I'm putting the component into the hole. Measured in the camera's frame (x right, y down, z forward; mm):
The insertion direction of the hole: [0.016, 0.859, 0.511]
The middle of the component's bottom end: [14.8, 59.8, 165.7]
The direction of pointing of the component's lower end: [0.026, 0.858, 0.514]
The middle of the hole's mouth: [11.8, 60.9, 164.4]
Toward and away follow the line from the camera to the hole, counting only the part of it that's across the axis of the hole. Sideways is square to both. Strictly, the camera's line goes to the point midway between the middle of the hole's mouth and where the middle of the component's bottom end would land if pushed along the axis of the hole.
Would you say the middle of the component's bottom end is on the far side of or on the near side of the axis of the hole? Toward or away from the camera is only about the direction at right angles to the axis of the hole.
far side
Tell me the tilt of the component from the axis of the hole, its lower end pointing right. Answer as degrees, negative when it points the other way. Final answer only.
1
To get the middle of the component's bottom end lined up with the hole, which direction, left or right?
left
